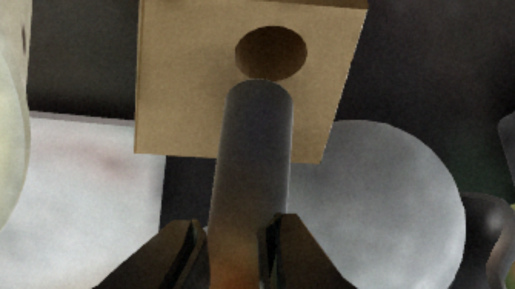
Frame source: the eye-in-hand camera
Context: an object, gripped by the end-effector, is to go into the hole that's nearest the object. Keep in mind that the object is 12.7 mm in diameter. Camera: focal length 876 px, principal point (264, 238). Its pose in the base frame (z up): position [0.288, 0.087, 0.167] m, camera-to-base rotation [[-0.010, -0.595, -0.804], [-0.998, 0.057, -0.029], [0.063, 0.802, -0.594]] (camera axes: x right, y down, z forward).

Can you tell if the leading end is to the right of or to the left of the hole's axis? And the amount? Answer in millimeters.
left, 3.0 mm
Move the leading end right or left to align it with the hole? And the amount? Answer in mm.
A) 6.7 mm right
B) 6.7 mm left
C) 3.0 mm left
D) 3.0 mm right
D
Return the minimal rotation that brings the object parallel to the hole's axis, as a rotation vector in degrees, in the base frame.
[7, -1, 0]
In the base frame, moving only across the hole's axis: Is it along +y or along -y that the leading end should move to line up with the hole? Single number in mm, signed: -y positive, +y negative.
2.8
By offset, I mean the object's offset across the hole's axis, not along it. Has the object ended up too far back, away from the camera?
Yes
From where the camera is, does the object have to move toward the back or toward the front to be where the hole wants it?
front
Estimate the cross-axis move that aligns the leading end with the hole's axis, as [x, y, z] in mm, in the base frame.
[2.9, -2.8, 0.0]
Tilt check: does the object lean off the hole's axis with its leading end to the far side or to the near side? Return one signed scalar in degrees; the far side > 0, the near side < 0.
1
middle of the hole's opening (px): (270, 54)
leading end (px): (259, 102)
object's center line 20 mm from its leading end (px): (251, 185)
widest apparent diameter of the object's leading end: 69 px
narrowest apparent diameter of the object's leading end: 50 px
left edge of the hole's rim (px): (233, 58)
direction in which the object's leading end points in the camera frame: [0.07, -0.80, 0.60]
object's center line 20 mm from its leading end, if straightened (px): (266, 185)
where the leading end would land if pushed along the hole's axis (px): (256, 67)
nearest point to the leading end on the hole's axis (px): (274, 90)
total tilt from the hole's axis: 7 deg
